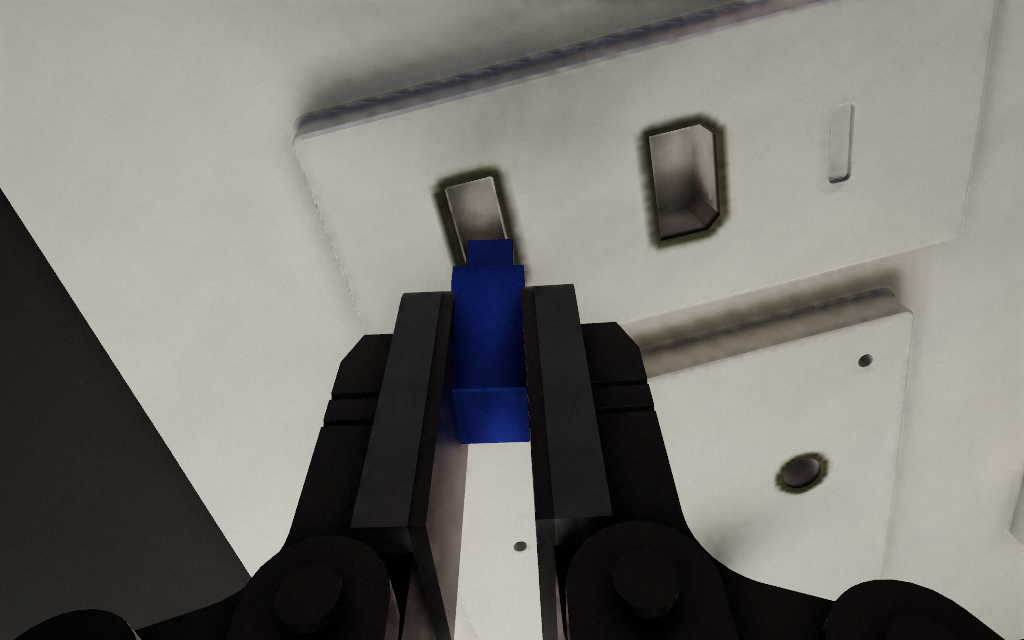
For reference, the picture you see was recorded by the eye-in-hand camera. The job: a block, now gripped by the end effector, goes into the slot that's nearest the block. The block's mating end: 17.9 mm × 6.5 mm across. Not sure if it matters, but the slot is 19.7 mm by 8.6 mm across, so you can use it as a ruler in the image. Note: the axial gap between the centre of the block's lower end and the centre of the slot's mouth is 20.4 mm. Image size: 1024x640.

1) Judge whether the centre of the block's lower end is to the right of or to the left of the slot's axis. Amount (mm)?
Left, 0.2 mm
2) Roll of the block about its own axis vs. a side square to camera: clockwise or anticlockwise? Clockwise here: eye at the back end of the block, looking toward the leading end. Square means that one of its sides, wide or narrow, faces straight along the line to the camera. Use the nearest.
Anticlockwise
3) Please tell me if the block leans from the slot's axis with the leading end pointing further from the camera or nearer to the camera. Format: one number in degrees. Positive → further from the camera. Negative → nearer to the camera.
-6
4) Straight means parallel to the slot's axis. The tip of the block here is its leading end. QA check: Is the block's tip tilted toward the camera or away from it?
The tip is tilted 6° toward the camera.
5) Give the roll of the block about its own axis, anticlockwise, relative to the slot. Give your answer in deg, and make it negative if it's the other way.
-8
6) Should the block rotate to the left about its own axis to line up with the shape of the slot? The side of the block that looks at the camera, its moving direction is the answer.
Yes
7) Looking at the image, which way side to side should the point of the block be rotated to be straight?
Left
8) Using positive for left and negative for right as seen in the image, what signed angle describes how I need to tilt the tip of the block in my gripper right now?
9°
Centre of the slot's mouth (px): [482, 235]
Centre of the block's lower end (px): [495, 289]
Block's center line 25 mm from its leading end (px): [492, 410]
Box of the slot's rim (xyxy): [444, 177, 517, 289]
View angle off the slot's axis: 24 degrees
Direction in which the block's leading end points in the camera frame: [-0.01, -0.62, 0.79]
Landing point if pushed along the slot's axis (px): [481, 235]
